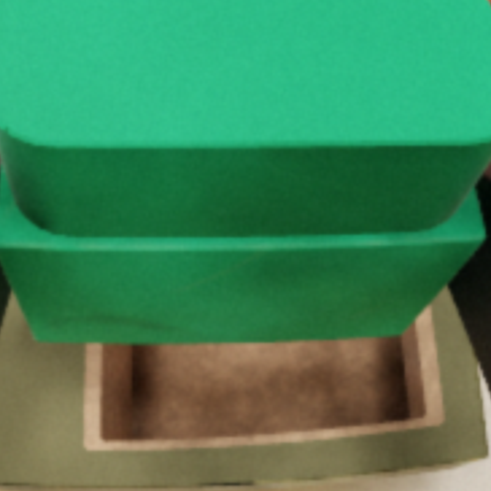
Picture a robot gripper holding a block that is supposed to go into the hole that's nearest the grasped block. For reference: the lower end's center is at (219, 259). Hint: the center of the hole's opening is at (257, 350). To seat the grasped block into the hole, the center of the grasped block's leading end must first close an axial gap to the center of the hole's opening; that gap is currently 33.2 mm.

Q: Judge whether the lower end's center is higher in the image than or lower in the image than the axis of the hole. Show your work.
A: Lower end at (219, 259), hole at (257, 350)
Gap along the axis ≈ 33.2 mm
Pushed straight in, it lands at (239, 308)
Its miss has a component of 43.6 px toward the top of the picture
Scale that way ≈ 4.47 px/mm
Offset = 43.6 / 4.47 = 9.8 mm
Answer: higher
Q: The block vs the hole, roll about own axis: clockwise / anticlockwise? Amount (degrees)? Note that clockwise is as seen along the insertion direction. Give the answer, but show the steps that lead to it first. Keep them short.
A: Across its lower end, its midline runs from (39, 257) to (392, 254)
Matched to the hole, that would run from (39, 258) to (391, 253)
So it's rolled about 0°
Answer: 0°
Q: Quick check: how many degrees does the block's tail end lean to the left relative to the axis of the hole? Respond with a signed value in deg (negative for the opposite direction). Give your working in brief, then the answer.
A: Lower end at (219, 259)
50 mm back along its center line: (252, 82)
If it were straight, that would be at (161, 116)
The difference has a component of 91.8 px to the right
At about 8.53 px/mm, that's 91.8 / 8.53 = 10.8 mm
Its tail end leans asin(10.8 / 50) = 12° that way, so its lower end points to the left
Answer: -12
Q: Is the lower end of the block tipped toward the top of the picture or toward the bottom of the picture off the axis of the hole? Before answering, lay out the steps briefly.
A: Lower end at (219, 259)
50 mm back along its center line: (252, 82)
If it were straight, that would be at (161, 116)
The difference has a component of 28.4 px toward the top of the picture
At about 7.28 px/mm, that's 28.4 / 7.28 = 3.9 mm
Its tail end leans asin(3.9 / 50) = 4° that way, so its lower end points toward the bottom of the picture
Answer: down
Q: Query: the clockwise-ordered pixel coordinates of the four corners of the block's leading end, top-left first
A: (46, 181), (379, 179), (404, 335), (33, 342)
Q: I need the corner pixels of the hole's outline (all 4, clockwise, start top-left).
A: (102, 283), (405, 253), (426, 417), (100, 441)
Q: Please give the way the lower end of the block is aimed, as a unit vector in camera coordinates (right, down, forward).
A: [0.01, 0.60, 0.80]
